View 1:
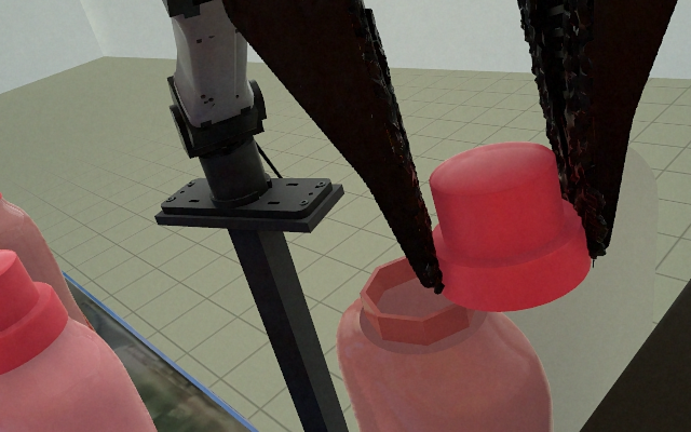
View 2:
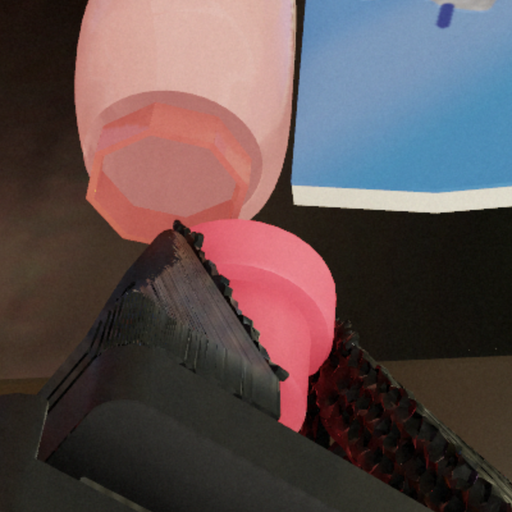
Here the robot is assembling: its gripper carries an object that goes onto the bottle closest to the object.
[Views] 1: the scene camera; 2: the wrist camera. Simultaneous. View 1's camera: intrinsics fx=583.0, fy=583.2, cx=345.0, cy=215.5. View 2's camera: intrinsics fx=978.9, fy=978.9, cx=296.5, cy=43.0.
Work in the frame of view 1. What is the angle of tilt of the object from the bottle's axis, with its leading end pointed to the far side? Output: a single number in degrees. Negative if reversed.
-3
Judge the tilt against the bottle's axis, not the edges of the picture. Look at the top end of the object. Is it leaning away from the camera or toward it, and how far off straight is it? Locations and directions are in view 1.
Away from the camera, 3 degrees
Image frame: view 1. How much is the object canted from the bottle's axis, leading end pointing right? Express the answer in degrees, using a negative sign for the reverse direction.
+4
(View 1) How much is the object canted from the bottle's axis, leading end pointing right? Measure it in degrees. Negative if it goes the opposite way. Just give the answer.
+4
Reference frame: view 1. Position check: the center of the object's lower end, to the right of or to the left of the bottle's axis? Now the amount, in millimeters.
23 mm right
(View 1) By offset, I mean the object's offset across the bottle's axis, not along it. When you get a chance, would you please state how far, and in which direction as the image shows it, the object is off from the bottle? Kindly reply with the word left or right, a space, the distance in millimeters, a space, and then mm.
right 23 mm
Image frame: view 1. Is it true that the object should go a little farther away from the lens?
Yes
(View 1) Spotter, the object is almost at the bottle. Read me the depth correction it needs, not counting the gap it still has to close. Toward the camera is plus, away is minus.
-6 mm
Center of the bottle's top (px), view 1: [417, 283]
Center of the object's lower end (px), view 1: [510, 265]
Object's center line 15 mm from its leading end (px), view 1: [498, 211]
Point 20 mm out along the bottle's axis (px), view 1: [403, 218]
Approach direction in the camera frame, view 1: [0.23, 0.85, 0.47]
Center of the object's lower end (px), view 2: [240, 293]
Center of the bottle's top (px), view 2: [166, 193]
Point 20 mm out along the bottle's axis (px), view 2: [147, 276]
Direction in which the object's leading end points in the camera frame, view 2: [0.06, -0.49, 0.87]
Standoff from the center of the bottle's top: 6 mm
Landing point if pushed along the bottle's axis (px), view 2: [243, 270]
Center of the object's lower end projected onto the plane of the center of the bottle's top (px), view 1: [512, 284]
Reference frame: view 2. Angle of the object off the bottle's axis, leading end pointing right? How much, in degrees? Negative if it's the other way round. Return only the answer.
+2
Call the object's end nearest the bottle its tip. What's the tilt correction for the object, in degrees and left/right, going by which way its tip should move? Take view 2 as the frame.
2° left
